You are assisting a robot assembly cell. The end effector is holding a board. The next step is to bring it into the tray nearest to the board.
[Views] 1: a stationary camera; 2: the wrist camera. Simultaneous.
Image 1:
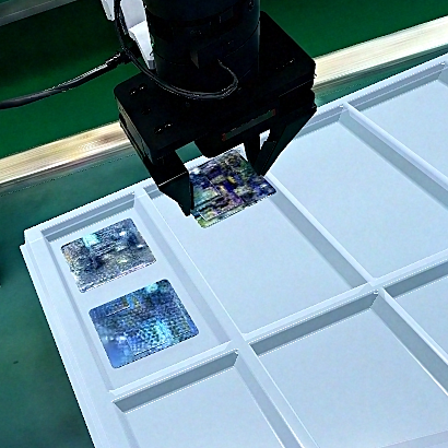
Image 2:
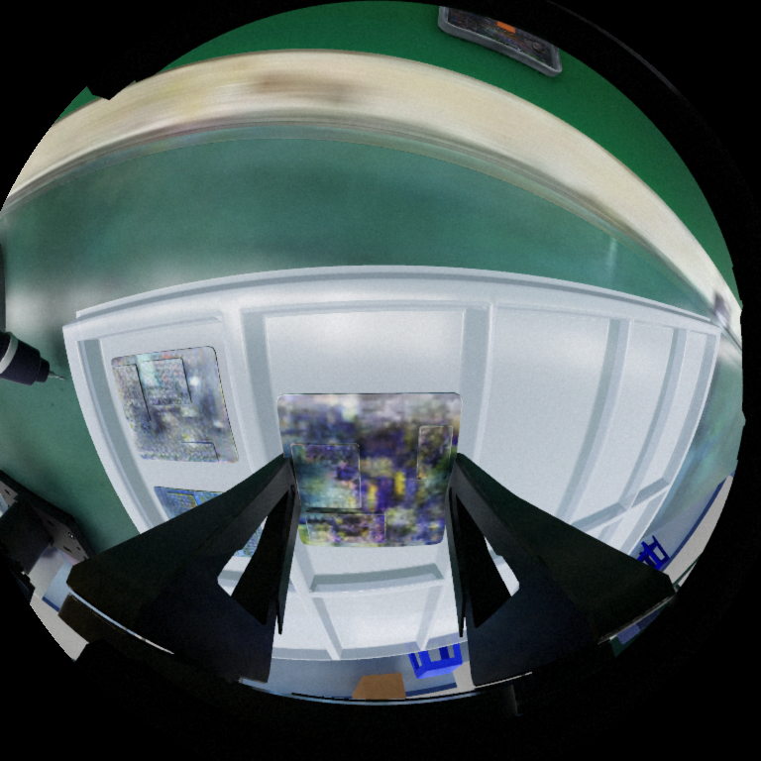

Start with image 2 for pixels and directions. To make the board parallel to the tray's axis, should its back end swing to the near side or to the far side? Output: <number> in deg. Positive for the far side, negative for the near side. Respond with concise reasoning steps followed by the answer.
If it were straight, the board would be seen about 40° from end-on
It's seen about 36° from end-on
Its back end leans 40 - 36 = 4° to the near side, so its leading end points to the far side
Answer: 4

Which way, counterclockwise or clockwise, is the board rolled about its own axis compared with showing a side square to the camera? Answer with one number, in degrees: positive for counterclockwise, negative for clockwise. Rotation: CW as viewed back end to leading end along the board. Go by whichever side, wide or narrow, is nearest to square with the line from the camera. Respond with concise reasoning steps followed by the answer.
Across its leading end, its midline runs from [288, 481] to [452, 480]
Square to the camera, that would run from [288, 479] to [452, 481]
So it's rolled about 1° counterclockwise
Answer: 1

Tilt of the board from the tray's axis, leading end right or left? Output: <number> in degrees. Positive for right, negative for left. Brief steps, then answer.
Leading end at [370, 483]
10 mm back along its center line: [370, 501]
If it were straight, that would be at [373, 502]
The difference has a component of 3.0 px left
At about 3.16 px/mm, that's 3.0 / 3.16 = 0.9 mm
Its back end leans asin(0.9 / 10) = 5° that way, so its leading end points right
Answer: 5

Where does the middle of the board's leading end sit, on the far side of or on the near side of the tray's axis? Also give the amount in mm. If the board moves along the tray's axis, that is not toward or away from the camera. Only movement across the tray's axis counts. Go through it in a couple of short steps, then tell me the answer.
Image 2: leading end at [370, 483], tray at [374, 500]
Image 1: leading end at [219, 187], tray at [241, 228]
Let g be the gap along the axis, d the offset away from image 2's camera, and s the offset to the right in image 2
s ≈ -0.7 mm
In image 2 it looks -6.1 mm out along the axis: 0.69 g + 0.73 d = -6.1
In image 1 it looks 30.7 mm out along the axis: 0.71 g - 0.58 d + 0.4 s = 30.7
Solving: g = 20.8 mm, d = -28.0 mm
Answer: 28.0 mm to the near side

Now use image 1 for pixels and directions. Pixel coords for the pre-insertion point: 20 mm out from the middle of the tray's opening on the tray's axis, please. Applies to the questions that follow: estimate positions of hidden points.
[241, 208]

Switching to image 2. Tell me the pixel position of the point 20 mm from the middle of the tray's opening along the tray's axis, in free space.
[380, 532]

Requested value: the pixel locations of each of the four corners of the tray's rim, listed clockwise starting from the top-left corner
[240, 311], [490, 304], [445, 579], [308, 593]

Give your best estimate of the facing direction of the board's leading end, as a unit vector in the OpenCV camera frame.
[-0.02, -0.27, 0.96]

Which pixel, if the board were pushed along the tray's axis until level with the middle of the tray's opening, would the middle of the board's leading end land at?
[365, 451]

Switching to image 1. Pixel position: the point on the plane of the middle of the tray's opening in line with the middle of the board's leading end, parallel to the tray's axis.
[219, 208]

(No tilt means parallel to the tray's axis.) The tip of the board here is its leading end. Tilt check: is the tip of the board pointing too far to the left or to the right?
right

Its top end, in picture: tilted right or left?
left
